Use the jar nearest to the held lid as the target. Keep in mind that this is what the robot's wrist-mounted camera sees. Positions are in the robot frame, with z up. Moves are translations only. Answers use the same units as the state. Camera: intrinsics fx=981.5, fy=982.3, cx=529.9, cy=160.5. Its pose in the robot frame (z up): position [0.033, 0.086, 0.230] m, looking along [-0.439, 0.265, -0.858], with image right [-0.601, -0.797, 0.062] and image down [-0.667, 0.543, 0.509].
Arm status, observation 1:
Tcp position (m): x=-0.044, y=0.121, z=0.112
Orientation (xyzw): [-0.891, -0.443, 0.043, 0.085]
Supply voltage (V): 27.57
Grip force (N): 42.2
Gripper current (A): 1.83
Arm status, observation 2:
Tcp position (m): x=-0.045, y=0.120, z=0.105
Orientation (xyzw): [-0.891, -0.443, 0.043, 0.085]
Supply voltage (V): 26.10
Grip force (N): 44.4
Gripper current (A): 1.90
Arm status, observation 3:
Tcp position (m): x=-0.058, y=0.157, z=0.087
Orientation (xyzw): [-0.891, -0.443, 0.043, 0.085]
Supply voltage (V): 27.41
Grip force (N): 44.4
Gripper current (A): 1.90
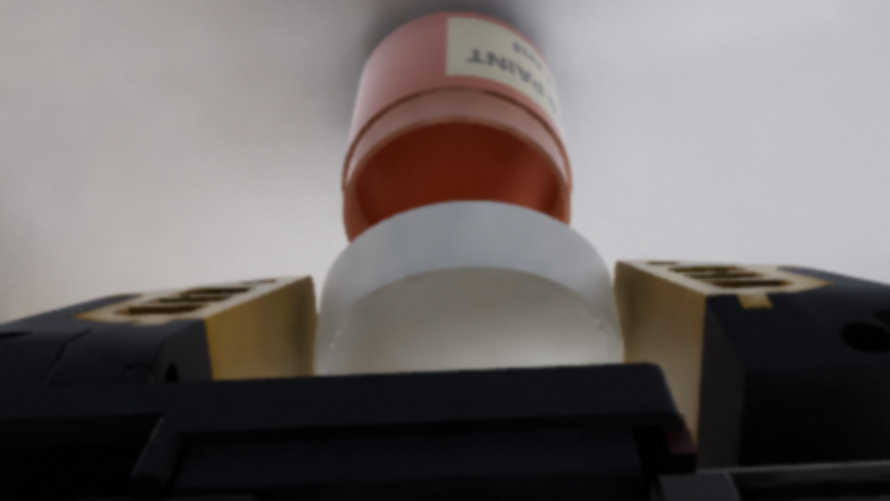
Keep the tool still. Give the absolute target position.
x=-0.058, y=0.157, z=0.087

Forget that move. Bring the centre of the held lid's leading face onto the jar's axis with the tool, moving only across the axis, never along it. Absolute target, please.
x=-0.056, y=0.158, z=0.087

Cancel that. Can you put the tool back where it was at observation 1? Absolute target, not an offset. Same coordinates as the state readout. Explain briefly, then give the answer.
Now at x=-0.058, y=0.157, z=0.087
Move by x=0.014, y=-0.036, z=0.025
x: -0.058 + 0.014 = -0.044
y: 0.157 - 0.036 = 0.121
z: 0.087 + 0.025 = 0.112
So: x=-0.044, y=0.121, z=0.112
